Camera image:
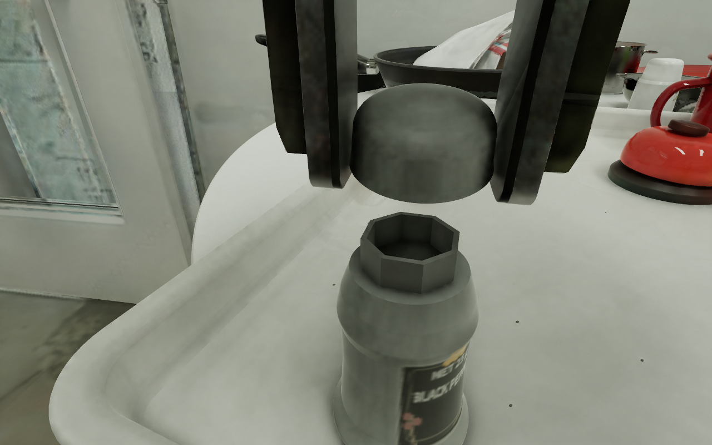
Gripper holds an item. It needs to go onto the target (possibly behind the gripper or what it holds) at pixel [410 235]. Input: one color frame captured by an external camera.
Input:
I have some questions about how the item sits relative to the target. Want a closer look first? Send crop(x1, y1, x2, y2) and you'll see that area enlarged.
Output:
crop(270, 40, 590, 360)
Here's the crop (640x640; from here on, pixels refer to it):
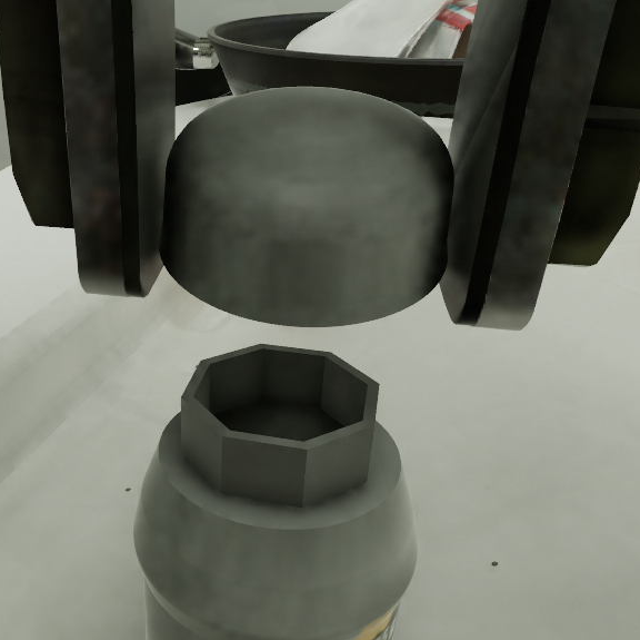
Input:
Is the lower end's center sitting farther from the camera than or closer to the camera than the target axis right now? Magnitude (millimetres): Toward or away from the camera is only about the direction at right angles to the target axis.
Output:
closer, 1.5 mm
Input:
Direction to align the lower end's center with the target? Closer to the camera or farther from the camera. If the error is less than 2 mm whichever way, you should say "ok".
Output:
ok
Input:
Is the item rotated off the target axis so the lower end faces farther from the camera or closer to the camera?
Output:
farther
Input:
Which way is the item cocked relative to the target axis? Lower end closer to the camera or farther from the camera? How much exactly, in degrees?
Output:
farther, 12°
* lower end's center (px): (300, 238)
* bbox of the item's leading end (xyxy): [158, 172, 448, 327]
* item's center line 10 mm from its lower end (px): (308, 153)
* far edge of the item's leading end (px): (304, 172)
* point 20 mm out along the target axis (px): (291, 237)
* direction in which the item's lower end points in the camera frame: [0.03, 0.75, 0.66]
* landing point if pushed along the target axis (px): (288, 397)
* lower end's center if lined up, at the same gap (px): (291, 233)
